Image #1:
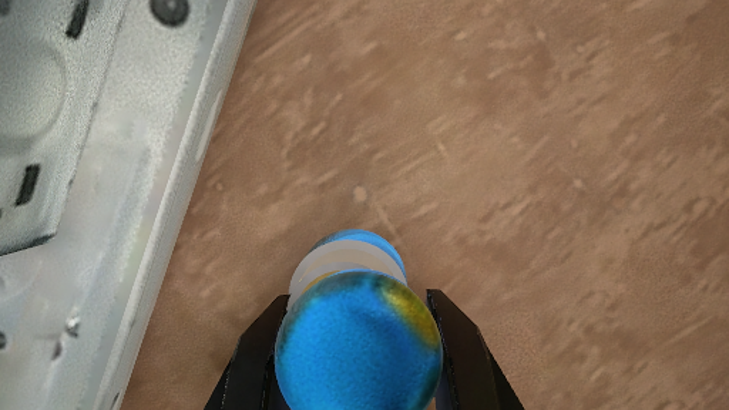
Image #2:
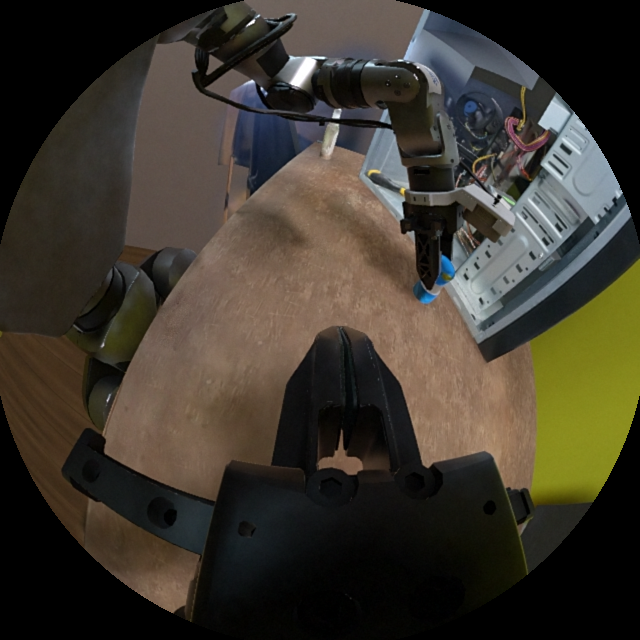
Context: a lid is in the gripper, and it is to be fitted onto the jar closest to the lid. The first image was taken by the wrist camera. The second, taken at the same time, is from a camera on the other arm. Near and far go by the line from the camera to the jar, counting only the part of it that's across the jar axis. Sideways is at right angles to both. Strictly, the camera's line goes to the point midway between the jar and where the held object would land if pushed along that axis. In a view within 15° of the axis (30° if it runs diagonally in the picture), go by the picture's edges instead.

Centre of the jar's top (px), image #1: (343, 318)
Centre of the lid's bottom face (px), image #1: (359, 342)
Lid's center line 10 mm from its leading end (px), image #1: (359, 350)
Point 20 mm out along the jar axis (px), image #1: (336, 349)
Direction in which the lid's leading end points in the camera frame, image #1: [0.01, 0.07, 1.00]
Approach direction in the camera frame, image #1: [0.04, -0.10, 0.99]
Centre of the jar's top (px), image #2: (438, 277)
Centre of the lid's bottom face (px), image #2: (436, 273)
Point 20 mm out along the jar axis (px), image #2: (447, 267)
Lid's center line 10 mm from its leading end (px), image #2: (441, 270)
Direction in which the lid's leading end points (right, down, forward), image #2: [-0.29, 0.32, 0.90]
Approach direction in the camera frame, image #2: [-0.21, 0.46, 0.86]
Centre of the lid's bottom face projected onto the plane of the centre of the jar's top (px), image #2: (434, 275)
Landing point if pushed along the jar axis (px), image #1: (360, 336)
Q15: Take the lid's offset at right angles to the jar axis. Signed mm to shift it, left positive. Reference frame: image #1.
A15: 4.7 mm
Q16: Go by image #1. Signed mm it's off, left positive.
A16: -4.7 mm
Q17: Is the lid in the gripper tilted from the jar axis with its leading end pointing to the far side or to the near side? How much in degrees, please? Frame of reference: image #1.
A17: 10° to the far side
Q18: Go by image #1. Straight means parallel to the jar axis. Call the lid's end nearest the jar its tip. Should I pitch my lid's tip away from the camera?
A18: No.
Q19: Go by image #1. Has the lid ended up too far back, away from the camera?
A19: Yes
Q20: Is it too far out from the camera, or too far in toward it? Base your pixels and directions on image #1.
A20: Too far out from the camera, 3.4 mm.
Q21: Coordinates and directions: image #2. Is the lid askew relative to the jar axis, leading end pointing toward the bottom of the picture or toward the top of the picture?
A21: Up
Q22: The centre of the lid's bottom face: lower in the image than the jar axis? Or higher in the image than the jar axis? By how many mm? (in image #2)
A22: 4.3 mm higher
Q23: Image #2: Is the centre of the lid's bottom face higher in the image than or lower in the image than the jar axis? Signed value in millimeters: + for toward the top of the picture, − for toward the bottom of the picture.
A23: +4.3
